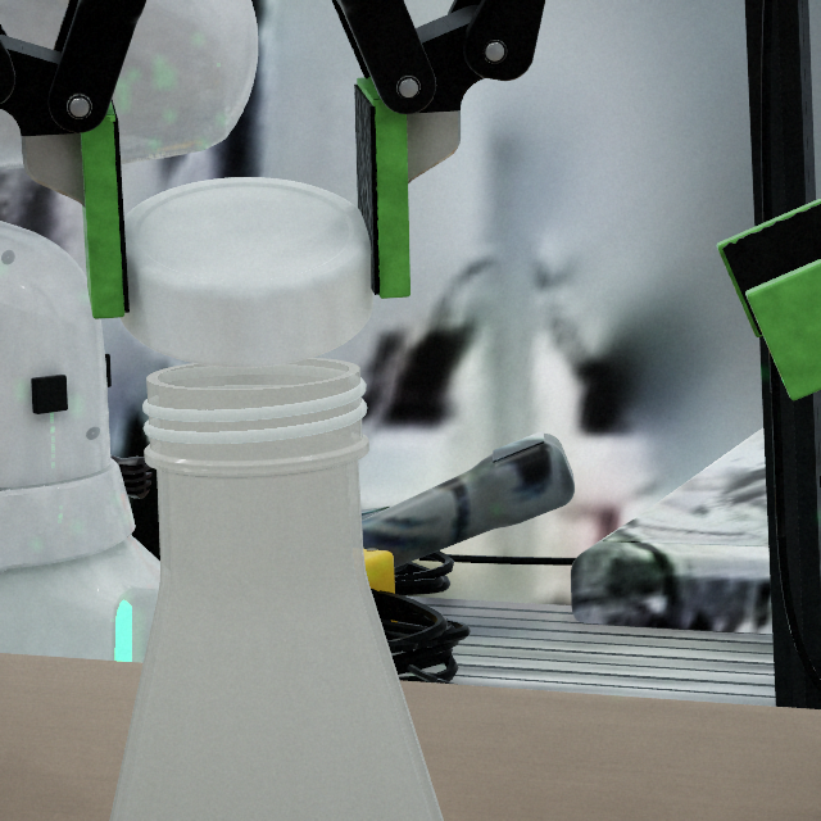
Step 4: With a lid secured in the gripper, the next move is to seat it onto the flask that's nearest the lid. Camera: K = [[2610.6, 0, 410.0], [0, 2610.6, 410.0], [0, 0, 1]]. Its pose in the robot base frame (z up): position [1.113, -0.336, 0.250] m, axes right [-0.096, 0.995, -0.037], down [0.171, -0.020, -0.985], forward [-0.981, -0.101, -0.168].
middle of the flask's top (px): (251, 372)
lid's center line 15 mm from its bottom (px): (244, 244)
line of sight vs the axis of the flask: 81.3°
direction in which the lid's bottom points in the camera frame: [-0.01, 0.86, 0.51]
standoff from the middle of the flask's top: 13.4 mm
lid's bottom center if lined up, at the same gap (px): (248, 310)
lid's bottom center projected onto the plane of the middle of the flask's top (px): (248, 369)
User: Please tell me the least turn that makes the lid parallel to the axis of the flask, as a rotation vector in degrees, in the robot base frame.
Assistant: [5, -21, 0]
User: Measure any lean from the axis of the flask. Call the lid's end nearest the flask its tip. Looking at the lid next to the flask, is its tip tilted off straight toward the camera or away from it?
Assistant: Its tip is tilted off away from the camera.
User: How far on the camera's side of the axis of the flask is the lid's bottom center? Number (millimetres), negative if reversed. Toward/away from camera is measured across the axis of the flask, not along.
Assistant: -5.2
